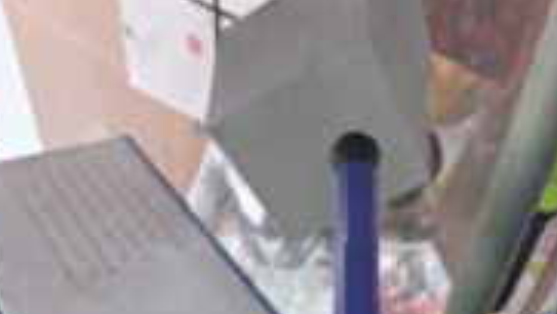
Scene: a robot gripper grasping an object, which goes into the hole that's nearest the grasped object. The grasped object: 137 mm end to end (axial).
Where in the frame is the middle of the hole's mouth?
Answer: [355, 157]

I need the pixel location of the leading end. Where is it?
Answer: [357, 177]

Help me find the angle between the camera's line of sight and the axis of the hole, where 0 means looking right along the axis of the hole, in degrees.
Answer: 35°

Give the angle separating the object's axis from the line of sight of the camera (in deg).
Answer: 43°

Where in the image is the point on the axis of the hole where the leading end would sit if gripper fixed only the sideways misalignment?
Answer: [354, 210]

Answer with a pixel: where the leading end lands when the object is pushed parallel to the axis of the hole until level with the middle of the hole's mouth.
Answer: [357, 122]

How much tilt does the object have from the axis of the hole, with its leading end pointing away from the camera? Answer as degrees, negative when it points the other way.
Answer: -7

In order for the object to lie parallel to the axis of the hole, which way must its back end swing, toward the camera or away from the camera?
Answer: toward

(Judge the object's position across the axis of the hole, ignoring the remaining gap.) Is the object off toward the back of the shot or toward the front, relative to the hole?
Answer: Toward the front

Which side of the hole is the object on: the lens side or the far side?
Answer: the lens side
